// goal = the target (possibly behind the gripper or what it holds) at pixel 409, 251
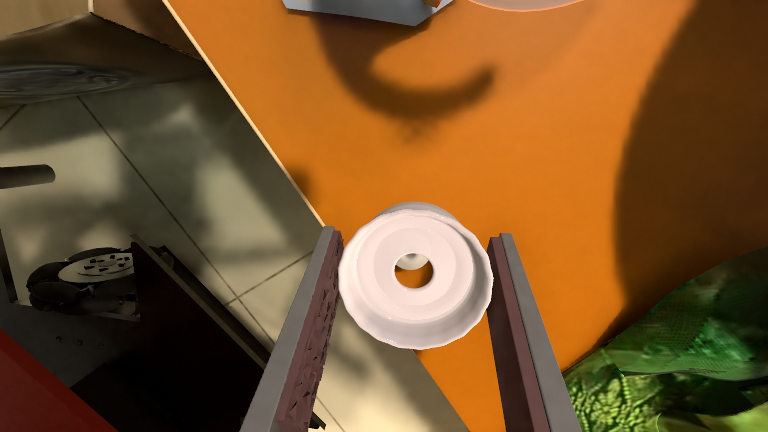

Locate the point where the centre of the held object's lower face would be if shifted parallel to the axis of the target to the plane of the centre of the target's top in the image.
[414, 247]

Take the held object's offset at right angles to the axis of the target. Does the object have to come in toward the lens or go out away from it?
out

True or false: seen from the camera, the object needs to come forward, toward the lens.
False

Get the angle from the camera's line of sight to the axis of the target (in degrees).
22°

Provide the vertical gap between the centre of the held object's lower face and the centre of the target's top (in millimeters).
7.8 mm

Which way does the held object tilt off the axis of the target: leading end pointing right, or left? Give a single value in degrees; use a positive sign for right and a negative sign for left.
1

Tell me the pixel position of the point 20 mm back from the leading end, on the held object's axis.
[413, 279]

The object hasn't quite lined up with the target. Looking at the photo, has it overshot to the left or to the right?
It has overshot to the right.

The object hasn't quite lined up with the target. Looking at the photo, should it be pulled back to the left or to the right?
It should be pulled back to the left.

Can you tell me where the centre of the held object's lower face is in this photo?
[414, 255]

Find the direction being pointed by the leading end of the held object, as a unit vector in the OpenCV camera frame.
[0.11, -0.27, 0.96]
